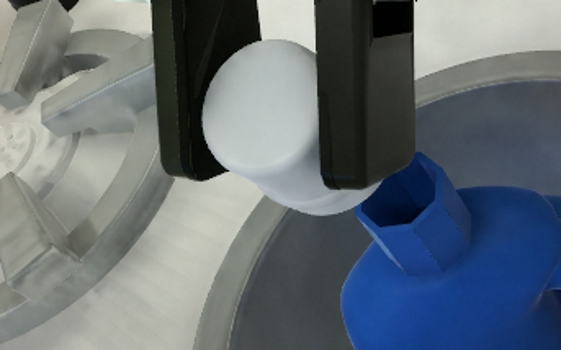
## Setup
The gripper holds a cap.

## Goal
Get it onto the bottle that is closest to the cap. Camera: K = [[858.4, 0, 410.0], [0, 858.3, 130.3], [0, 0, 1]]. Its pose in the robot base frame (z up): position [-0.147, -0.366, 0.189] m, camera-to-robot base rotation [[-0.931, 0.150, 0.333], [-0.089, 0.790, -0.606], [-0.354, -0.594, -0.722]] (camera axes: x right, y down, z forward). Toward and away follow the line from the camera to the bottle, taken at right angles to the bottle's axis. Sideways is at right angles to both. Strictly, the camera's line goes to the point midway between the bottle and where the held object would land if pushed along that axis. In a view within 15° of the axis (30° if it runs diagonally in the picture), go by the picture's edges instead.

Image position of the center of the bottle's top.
(398, 191)
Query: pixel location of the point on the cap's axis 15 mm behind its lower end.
(286, 119)
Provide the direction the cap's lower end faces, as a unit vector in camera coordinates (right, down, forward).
[0.36, 0.25, 0.90]
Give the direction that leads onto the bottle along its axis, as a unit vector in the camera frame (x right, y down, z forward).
[0.35, 0.59, 0.72]
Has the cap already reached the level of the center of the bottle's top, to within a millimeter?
No
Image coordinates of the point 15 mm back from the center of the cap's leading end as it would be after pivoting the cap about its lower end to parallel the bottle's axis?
(289, 87)
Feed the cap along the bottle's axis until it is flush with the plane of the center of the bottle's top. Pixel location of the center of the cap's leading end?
(393, 230)
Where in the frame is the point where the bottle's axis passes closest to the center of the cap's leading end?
(337, 100)
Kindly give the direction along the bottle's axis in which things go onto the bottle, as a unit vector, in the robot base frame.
[0.00, 0.00, -1.00]
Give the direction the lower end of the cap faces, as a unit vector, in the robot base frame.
[0.01, -0.38, -0.93]
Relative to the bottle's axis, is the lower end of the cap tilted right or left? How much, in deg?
12.0 degrees right
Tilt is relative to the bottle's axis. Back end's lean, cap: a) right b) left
b
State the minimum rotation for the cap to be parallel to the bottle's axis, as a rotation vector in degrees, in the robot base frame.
[22, 0, 0]
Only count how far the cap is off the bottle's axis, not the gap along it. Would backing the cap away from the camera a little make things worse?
No
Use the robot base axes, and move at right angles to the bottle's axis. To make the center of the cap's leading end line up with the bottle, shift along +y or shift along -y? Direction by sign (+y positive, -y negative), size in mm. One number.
-9
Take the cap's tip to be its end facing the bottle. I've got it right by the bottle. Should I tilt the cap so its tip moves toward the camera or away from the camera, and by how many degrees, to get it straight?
Tip toward the camera, 18.8°
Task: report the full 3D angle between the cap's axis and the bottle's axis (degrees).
22.2
